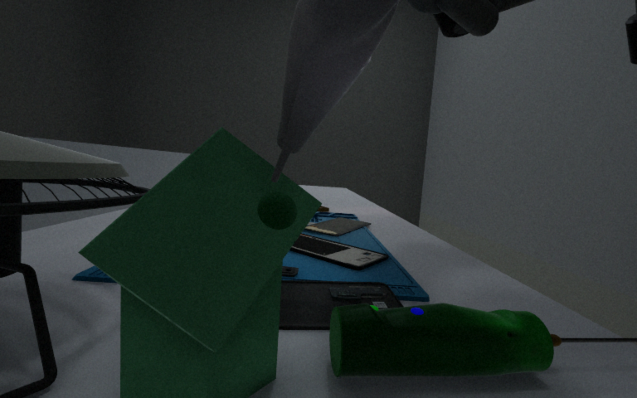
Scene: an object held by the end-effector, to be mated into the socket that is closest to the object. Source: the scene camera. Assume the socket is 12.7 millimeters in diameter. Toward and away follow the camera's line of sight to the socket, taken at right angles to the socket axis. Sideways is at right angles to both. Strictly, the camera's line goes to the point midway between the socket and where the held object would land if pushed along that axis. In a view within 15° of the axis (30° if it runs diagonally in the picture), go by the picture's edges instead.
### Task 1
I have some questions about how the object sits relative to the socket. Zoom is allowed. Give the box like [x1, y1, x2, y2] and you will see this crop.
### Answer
[150, 80, 350, 280]
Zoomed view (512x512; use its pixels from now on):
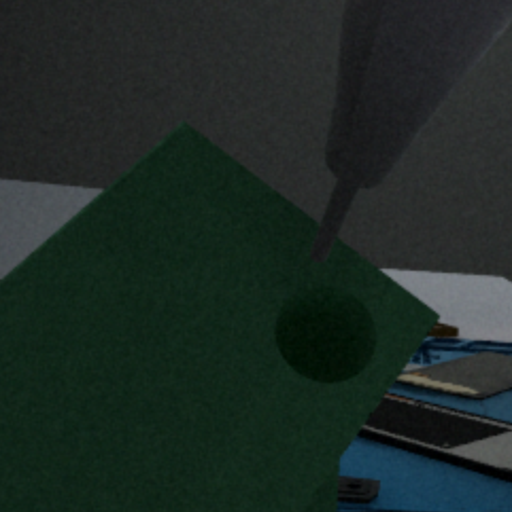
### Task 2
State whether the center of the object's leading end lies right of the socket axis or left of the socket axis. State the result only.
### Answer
Left
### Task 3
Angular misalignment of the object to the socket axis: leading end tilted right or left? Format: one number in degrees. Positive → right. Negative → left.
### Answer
+2
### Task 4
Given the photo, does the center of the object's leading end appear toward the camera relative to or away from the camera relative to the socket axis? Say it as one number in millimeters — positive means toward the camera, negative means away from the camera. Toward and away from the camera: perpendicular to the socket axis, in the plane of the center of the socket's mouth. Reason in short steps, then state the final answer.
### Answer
Leading end at [318, 255], socket at [326, 333]
Gap along the axis ≈ 12.1 mm
Pushed straight in, it lands at [296, 298]
Its miss has a component of 16.4 px away from the camera
Scale that way ≈ 7.34 px/mm
Offset = 16.4 / 7.34 = 2.2 mm
=> -2.2
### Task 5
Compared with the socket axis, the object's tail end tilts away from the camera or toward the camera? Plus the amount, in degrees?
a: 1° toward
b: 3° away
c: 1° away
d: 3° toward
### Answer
b
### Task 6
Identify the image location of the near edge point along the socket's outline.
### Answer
[303, 376]
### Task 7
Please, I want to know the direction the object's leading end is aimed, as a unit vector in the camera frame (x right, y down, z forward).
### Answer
[-0.32, 0.45, 0.83]
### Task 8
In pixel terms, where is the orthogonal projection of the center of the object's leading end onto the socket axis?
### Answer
[352, 294]
